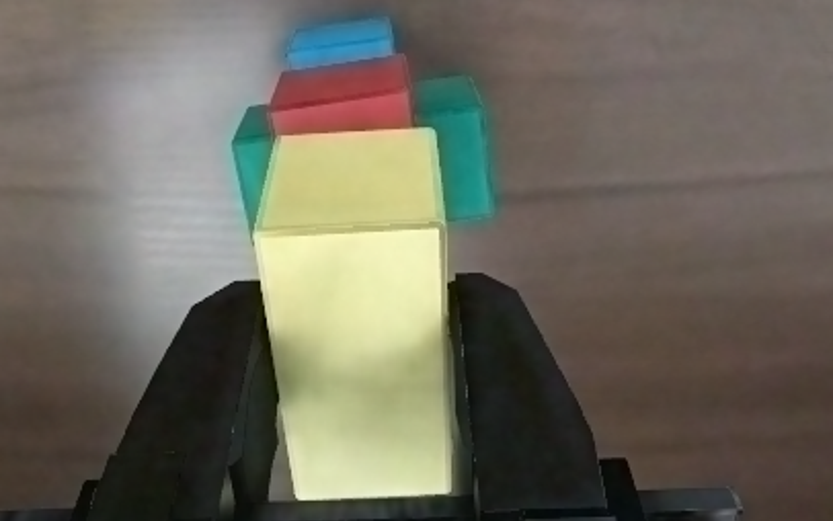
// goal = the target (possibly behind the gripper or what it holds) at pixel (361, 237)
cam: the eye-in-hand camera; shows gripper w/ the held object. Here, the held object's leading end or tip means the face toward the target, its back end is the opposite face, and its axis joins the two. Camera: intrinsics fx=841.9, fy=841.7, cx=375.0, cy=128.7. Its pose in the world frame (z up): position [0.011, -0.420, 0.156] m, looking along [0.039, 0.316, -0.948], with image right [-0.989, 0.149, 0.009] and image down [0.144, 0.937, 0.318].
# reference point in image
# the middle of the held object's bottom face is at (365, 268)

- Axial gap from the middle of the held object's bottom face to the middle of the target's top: 13.5 mm
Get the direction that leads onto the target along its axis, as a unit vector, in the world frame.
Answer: [0.00, 0.00, -1.00]
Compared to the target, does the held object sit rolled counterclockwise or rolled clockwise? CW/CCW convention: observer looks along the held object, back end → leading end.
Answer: Clockwise
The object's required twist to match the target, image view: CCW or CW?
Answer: CCW
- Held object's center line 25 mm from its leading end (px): (364, 364)
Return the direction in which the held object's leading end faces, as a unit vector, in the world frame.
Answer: [-0.03, -0.19, -0.98]
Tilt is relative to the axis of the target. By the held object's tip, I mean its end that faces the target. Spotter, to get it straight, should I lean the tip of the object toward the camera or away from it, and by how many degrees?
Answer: Away from the camera, 11°
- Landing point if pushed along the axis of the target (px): (365, 237)
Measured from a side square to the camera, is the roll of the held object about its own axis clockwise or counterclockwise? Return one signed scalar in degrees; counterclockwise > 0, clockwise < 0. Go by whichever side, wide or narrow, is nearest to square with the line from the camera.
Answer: 4
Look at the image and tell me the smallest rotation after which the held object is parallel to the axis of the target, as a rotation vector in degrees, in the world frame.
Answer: [11, -2, 0]
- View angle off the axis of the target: 26 deg
